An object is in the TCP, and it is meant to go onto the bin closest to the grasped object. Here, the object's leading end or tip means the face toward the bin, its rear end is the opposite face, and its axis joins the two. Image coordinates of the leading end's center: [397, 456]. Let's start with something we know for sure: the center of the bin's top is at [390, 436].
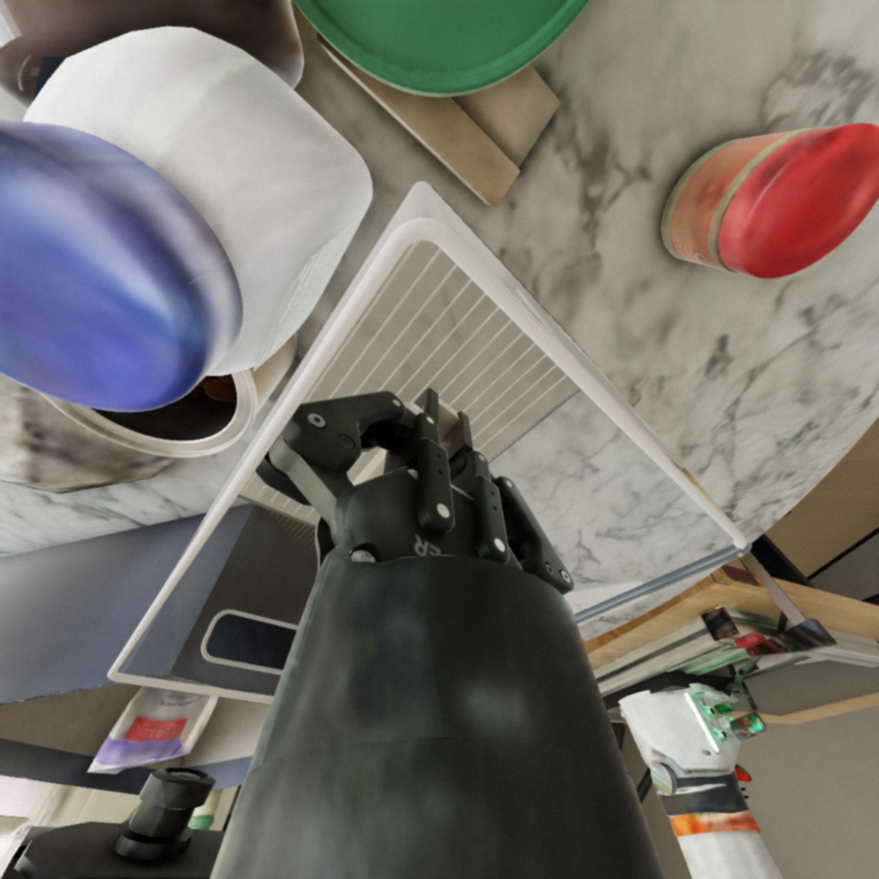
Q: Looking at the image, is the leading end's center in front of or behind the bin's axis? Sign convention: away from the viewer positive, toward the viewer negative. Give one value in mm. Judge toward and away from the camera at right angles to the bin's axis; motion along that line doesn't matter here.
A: 0

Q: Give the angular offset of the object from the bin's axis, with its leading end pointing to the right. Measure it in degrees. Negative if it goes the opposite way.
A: -3.8

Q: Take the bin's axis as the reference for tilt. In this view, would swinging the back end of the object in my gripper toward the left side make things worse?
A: No

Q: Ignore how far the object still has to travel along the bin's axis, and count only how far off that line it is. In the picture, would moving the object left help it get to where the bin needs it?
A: Yes

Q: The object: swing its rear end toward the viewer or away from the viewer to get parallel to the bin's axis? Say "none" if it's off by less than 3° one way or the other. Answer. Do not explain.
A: away

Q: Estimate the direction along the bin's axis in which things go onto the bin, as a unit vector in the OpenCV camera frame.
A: [-0.04, -0.63, 0.78]

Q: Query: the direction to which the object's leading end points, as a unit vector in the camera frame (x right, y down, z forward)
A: [-0.15, -0.41, 0.90]

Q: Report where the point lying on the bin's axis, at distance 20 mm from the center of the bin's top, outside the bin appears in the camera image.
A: [388, 455]

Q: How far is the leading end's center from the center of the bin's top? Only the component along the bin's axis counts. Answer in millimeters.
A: 19 mm

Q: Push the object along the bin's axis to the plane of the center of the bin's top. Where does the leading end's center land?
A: [398, 437]
